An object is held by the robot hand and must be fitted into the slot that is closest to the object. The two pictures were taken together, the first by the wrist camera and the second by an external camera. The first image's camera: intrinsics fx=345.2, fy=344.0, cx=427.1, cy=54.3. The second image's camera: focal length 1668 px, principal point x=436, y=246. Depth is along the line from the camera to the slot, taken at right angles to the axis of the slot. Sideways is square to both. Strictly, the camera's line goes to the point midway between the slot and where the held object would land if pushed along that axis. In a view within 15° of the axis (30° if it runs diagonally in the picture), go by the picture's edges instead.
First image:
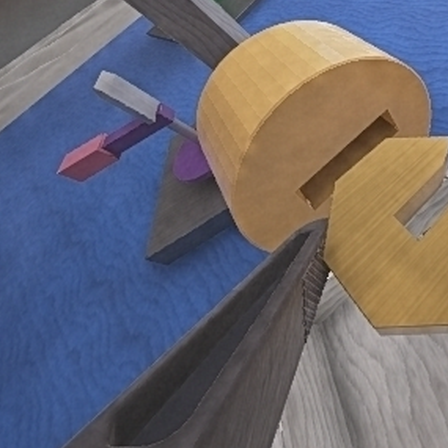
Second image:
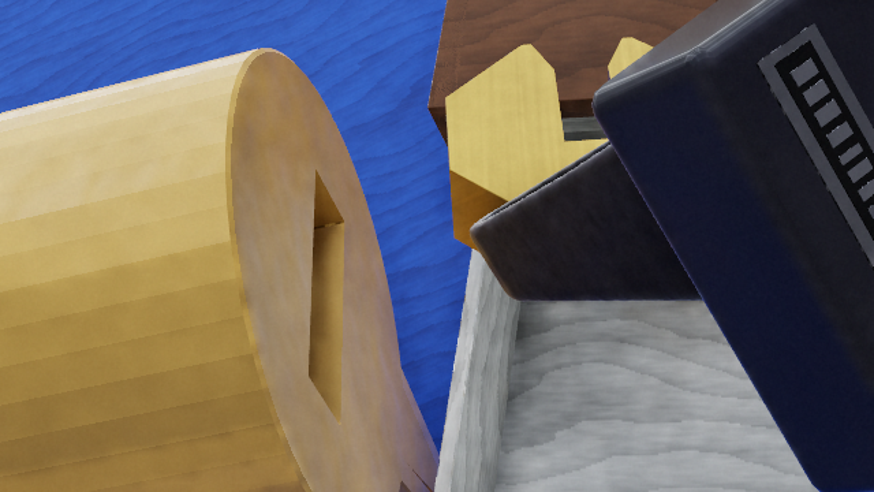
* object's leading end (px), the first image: x=364, y=170
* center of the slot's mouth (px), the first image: x=352, y=158
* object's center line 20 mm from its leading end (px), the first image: x=413, y=219
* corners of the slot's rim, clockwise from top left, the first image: x=294, y=192, x=387, y=108, x=399, y=130, x=314, y=210
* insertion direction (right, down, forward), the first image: [-0.67, -0.33, 0.67]
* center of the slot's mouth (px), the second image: x=327, y=293
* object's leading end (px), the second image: x=449, y=167
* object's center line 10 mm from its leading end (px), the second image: x=513, y=163
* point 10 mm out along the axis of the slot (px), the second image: x=382, y=281
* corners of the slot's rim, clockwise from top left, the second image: x=315, y=168, x=344, y=221, x=340, y=426, x=308, y=376
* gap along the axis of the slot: 29.6 mm
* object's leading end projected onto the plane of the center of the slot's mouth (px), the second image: x=272, y=207
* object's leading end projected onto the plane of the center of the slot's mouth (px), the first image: x=318, y=123
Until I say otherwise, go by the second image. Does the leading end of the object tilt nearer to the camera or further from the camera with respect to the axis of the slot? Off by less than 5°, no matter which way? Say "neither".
nearer
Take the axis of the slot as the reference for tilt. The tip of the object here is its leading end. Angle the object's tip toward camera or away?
away
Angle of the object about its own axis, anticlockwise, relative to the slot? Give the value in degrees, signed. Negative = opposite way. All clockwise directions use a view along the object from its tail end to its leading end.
-8
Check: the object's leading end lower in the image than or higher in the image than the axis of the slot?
higher
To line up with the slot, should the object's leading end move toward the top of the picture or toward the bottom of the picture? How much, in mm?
down, 15.9 mm
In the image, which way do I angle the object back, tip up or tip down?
Tip down
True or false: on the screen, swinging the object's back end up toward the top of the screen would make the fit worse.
False
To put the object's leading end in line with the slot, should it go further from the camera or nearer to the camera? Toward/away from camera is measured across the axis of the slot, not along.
further
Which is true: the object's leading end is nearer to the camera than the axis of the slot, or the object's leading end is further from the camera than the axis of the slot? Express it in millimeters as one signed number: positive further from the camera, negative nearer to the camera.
-20.0
